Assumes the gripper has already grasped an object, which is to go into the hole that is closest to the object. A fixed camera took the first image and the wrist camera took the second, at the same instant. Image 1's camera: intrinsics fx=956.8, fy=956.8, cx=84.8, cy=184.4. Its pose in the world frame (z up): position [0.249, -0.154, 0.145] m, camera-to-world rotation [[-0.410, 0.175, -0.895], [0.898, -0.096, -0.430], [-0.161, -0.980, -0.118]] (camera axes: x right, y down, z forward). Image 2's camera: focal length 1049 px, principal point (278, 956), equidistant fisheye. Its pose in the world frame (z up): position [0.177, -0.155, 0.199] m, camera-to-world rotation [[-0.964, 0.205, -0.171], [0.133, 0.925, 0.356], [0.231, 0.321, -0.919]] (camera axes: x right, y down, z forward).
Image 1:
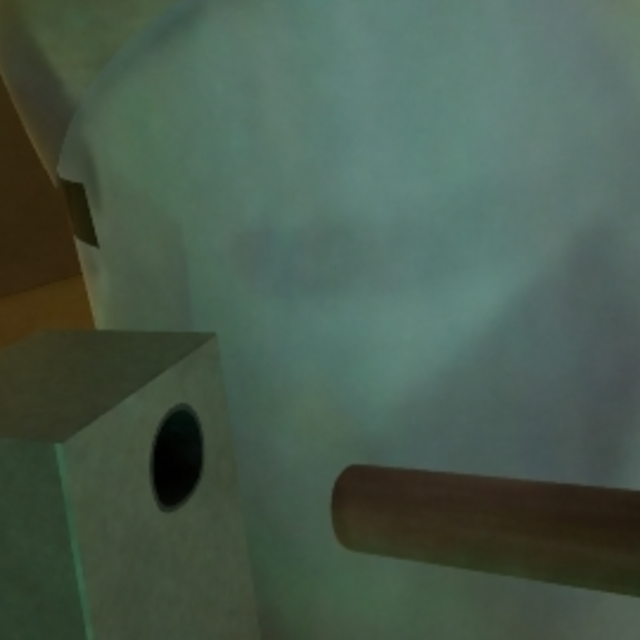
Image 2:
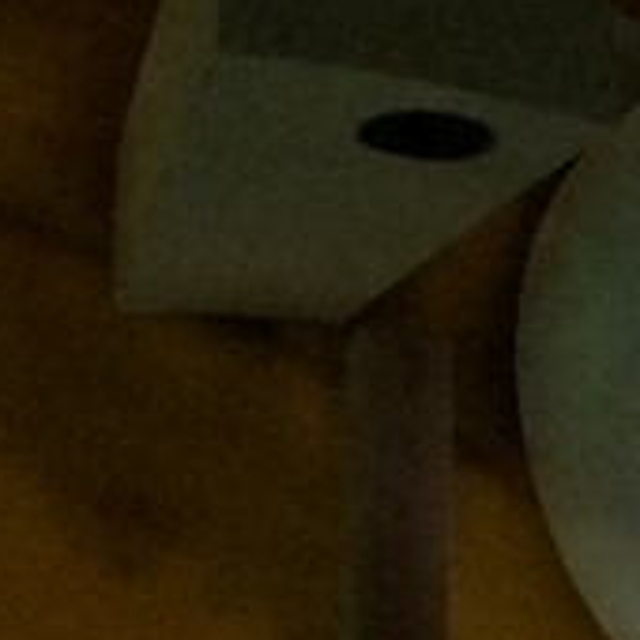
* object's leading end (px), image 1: (337, 506)
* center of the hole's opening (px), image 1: (178, 459)
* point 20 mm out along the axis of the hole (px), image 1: (311, 473)
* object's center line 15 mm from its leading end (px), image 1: (459, 520)
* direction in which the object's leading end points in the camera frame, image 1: [-0.83, 0.08, 0.55]
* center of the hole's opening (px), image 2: (425, 137)
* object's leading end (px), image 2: (399, 325)
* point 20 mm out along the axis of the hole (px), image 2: (426, 289)
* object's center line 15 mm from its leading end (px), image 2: (400, 449)
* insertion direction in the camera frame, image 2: [0.01, -0.95, -0.33]
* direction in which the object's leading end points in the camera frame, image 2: [0.00, -0.95, -0.32]
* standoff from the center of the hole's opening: 23.8 mm
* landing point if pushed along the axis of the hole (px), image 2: (399, 144)
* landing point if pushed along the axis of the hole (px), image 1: (175, 486)
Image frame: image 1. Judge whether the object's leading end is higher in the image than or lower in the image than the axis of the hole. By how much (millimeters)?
3.8 mm lower
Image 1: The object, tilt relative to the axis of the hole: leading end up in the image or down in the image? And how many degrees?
0.7° down
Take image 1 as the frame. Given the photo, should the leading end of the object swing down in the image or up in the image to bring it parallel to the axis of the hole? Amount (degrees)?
0.7° up
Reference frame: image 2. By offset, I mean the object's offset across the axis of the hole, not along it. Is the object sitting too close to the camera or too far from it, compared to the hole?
Too far
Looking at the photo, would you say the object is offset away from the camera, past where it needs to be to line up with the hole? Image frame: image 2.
Yes
